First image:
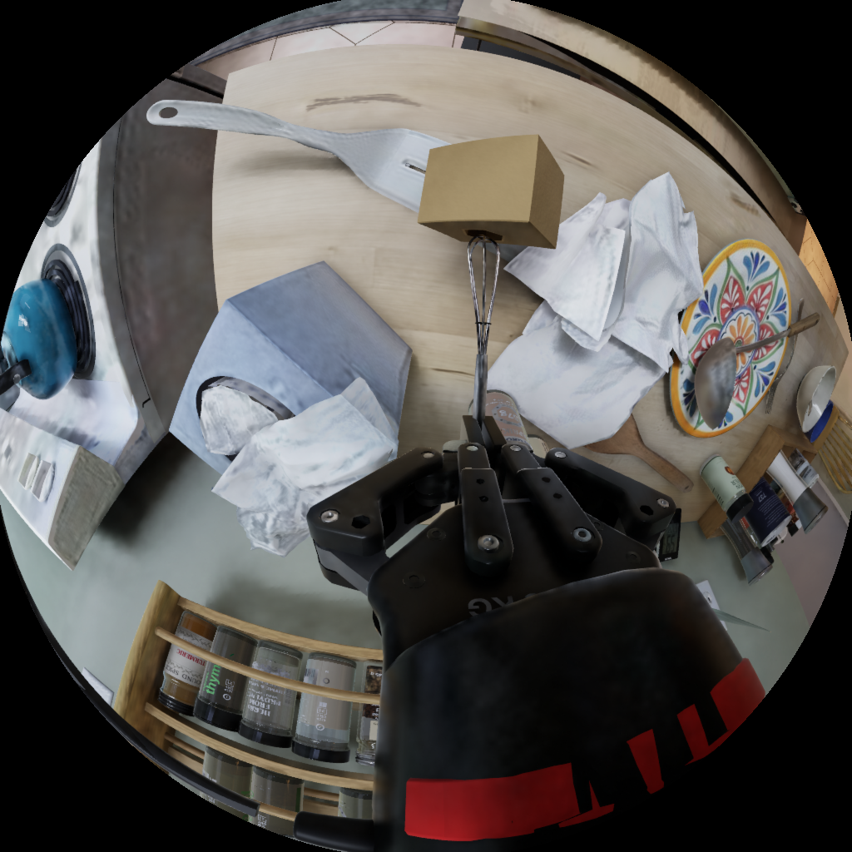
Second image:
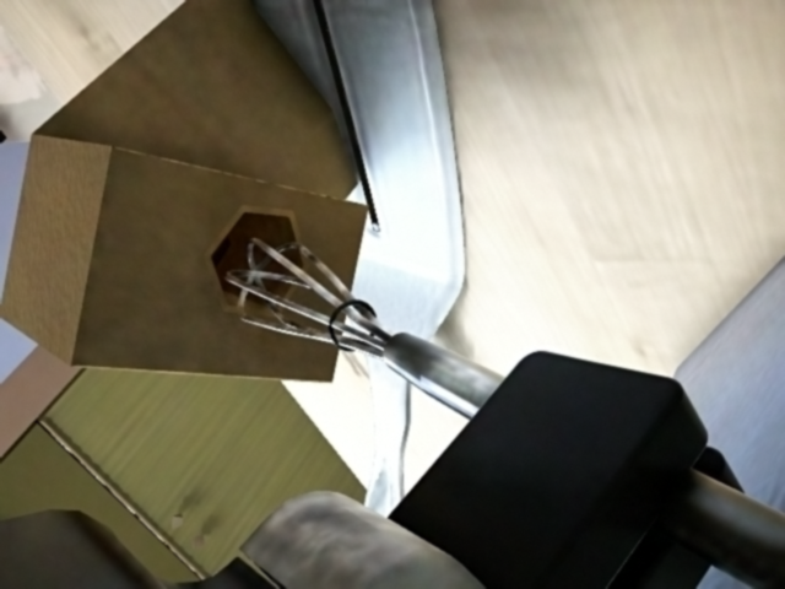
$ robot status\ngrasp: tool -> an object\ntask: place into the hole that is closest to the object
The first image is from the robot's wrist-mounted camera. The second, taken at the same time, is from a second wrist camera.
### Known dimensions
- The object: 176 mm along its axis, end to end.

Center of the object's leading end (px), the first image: (484, 235)
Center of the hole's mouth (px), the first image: (483, 235)
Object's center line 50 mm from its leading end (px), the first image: (482, 326)
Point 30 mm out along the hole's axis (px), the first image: (475, 287)
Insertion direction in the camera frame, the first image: [0.14, -0.90, -0.40]
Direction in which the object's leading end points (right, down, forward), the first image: [0.02, -0.96, -0.27]
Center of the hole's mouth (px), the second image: (259, 262)
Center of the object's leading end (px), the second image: (252, 273)
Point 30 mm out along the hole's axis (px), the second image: (343, 287)
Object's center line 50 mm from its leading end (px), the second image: (357, 328)
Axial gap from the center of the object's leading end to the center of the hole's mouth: 0.6 mm
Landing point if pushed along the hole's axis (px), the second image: (251, 272)
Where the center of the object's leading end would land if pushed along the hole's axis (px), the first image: (484, 234)
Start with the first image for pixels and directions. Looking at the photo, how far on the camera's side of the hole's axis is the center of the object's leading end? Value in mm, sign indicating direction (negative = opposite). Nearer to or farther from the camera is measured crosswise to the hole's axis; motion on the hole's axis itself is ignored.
+2.8
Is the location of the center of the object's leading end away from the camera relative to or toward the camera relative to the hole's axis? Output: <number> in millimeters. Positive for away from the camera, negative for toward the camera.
-2.8
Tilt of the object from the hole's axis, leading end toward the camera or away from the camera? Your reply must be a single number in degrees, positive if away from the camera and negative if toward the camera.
+7
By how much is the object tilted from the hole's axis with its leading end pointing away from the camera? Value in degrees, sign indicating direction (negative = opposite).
+7
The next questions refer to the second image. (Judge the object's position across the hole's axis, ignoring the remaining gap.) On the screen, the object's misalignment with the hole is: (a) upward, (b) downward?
(b) downward
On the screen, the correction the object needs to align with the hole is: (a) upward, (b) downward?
(a) upward
